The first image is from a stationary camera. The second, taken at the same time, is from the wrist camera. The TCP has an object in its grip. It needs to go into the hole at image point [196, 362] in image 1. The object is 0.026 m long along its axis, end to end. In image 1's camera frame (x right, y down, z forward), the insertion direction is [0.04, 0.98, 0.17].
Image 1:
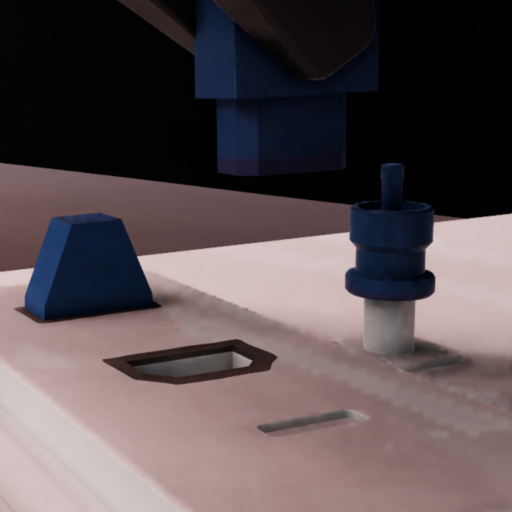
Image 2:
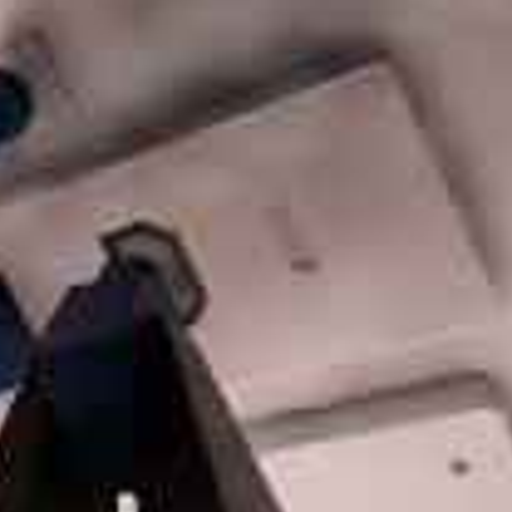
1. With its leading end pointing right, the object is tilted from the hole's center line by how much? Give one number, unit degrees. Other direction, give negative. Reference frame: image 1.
+1
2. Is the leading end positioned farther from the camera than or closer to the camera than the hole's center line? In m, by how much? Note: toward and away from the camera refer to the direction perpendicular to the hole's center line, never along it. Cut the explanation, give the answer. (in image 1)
Closer, 0.0022 m
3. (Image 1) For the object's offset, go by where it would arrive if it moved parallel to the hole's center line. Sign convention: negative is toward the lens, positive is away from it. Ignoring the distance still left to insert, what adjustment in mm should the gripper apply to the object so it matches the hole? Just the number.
2.2
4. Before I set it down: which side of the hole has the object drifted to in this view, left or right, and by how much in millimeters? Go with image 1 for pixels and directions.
Right, 12.2 millimeters
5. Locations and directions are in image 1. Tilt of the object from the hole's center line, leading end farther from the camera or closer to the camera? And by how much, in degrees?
Closer, 1 degree
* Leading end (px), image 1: (285, 170)
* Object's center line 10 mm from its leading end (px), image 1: (284, 96)
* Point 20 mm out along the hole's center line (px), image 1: (195, 227)
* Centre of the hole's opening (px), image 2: (157, 277)
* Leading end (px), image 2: (148, 303)
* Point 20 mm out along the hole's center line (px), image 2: (136, 336)
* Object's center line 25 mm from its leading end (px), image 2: (106, 413)
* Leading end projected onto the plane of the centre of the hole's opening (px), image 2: (176, 223)
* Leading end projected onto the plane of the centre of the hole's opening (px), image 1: (283, 369)
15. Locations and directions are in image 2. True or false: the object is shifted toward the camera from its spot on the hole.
True
